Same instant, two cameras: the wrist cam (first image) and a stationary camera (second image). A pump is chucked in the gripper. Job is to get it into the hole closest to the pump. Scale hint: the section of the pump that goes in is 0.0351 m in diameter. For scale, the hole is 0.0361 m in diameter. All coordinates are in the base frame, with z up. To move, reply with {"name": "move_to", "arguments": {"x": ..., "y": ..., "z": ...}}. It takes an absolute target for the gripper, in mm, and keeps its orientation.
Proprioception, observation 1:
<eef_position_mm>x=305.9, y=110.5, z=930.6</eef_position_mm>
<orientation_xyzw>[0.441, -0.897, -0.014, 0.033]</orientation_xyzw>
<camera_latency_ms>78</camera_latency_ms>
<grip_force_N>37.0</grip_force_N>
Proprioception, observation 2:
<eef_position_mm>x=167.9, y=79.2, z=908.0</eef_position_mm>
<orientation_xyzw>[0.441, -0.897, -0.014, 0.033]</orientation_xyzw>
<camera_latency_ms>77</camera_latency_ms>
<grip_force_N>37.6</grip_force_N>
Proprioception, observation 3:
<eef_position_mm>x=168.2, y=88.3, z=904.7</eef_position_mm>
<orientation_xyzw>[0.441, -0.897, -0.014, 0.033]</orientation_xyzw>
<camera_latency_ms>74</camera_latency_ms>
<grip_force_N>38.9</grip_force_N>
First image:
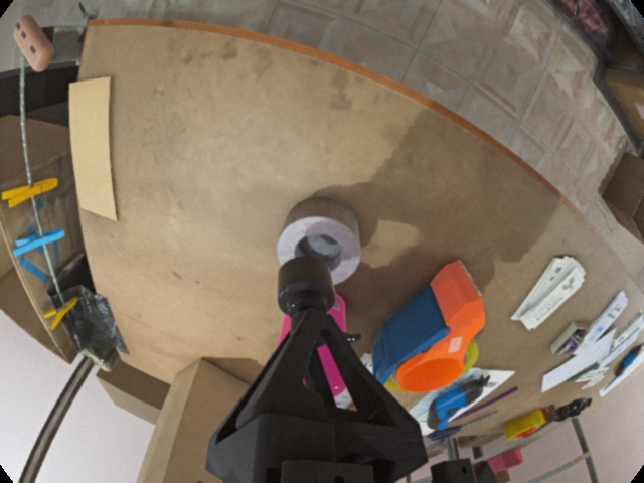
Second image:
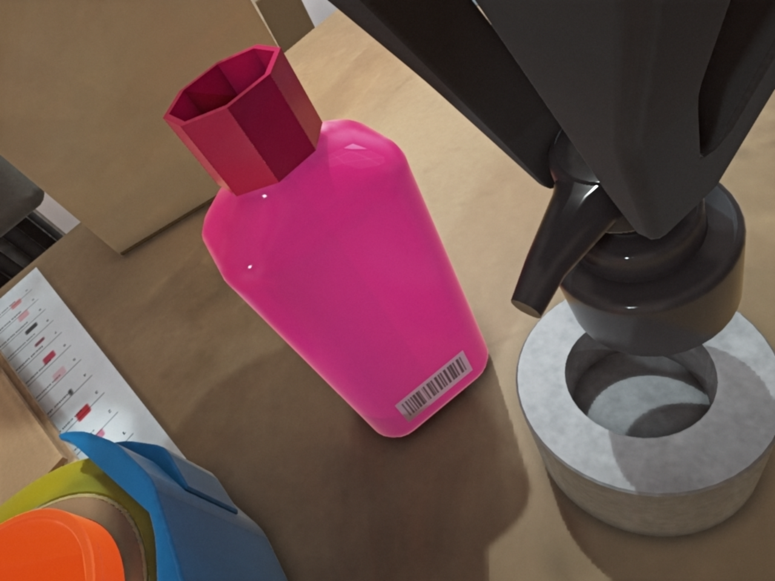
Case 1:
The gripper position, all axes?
x=168.2, y=88.3, z=904.7
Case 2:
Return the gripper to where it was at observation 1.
{"name": "move_to", "arguments": {"x": 305.9, "y": 110.5, "z": 930.6}}
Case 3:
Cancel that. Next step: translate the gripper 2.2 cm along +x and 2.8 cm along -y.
{"name": "move_to", "arguments": {"x": 190.2, "y": 60.3, "z": 904.7}}
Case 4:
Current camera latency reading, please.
74 ms
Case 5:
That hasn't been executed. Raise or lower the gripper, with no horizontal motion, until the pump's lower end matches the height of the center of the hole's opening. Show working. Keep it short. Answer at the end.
Now at x=168.2, y=88.3, z=904.7
Move by x=0.0, y=0.0, z=-29.1
x: 168.2 + 0.0 = 168.2
y: 88.3 + 0.0 = 88.3
z: 904.7 - 29.1 = 875.6
=> {"name": "move_to", "arguments": {"x": 168.2, "y": 88.3, "z": 875.6}}
